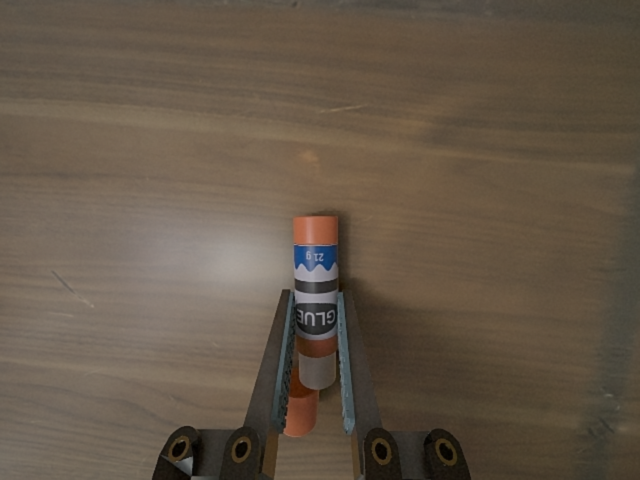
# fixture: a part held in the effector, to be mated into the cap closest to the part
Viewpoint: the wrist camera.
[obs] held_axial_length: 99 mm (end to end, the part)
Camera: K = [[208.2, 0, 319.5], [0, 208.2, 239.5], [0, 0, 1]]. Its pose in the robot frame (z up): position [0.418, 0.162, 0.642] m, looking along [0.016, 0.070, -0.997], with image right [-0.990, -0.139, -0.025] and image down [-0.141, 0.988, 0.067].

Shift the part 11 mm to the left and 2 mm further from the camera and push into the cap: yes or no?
No. Swing the part's tail end 5 deg to the right, pivoting on its leading end. Then make that move, and guide it straight in.
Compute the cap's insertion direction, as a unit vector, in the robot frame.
[-0.07, 1.00, 0.00]
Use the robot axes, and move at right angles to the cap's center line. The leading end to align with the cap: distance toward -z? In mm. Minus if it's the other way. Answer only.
+1
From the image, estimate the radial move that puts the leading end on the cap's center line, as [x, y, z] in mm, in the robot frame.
[11.1, 0.7, -1.2]
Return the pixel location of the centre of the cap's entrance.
[299, 381]
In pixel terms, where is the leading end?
[317, 375]
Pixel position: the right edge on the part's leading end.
[335, 375]
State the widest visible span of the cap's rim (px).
37
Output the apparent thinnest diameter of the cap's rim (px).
27
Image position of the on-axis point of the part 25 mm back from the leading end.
[317, 336]
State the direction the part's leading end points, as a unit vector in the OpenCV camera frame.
[0.01, 1.00, 0.08]
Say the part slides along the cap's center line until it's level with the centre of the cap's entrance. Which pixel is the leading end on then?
[316, 384]
